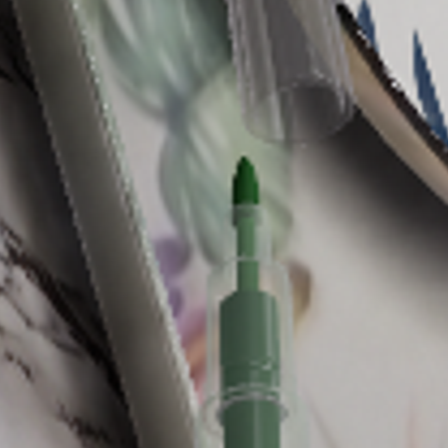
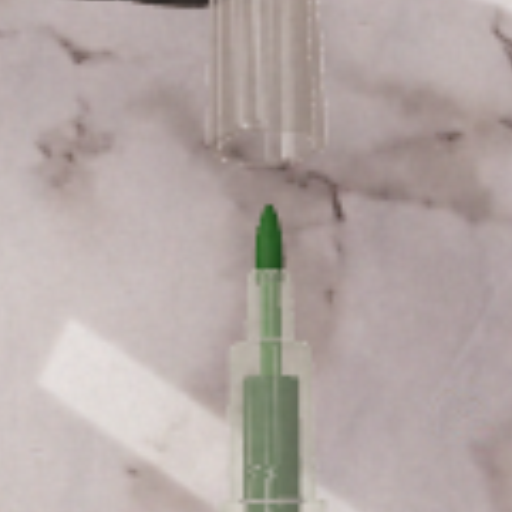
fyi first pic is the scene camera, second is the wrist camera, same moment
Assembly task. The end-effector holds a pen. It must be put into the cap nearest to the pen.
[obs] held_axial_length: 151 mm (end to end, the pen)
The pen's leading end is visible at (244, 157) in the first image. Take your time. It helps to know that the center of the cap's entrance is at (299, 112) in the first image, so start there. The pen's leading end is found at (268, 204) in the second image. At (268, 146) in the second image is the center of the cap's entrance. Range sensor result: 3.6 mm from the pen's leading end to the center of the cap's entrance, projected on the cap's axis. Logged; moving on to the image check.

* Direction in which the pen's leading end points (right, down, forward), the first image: [-0.14, -0.75, 0.65]
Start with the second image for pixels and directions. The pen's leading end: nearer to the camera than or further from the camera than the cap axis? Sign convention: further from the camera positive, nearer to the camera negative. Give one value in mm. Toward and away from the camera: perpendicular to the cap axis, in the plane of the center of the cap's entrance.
5.6
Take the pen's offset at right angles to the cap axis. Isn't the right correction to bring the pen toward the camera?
Yes
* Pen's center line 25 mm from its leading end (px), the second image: (272, 478)
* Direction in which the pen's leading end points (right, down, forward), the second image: [-0.02, -1.00, 0.00]
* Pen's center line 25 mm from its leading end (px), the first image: (250, 393)
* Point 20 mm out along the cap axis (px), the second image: (276, 368)
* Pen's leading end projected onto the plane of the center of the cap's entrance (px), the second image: (267, 166)
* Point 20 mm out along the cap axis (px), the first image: (330, 294)
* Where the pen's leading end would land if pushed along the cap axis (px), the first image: (239, 125)
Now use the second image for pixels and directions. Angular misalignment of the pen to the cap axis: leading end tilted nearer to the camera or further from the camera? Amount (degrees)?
Nearer, 6°
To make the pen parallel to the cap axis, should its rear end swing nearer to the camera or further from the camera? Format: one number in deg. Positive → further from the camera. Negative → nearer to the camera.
-6
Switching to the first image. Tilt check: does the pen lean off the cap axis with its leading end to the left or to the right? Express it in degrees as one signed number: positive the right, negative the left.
6
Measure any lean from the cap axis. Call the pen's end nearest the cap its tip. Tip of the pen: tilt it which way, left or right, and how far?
6° to the left
